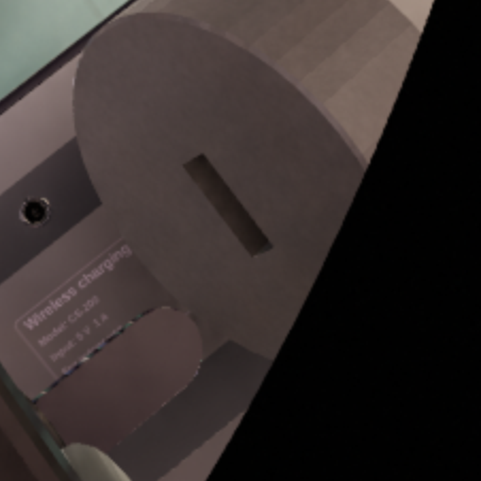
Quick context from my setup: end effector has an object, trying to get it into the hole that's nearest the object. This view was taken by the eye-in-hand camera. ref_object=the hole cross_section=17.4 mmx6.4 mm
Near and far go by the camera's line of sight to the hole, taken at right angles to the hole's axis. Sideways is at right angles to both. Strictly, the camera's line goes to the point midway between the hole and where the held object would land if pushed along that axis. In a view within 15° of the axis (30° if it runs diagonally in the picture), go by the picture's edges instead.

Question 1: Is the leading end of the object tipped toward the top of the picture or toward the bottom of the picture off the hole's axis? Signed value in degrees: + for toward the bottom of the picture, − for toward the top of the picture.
4

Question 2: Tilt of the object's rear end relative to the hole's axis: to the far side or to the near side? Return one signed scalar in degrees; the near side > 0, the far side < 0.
-5

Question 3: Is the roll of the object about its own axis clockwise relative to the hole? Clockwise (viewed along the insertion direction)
Yes

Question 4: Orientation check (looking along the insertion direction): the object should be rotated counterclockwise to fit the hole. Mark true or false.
True

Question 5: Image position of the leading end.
(193, 325)

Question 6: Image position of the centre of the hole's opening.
(228, 206)

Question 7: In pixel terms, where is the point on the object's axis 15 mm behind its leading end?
(118, 387)

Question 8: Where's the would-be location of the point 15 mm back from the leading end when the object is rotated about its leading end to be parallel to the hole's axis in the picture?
(126, 390)

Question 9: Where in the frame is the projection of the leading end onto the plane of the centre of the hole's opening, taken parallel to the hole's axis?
(262, 259)
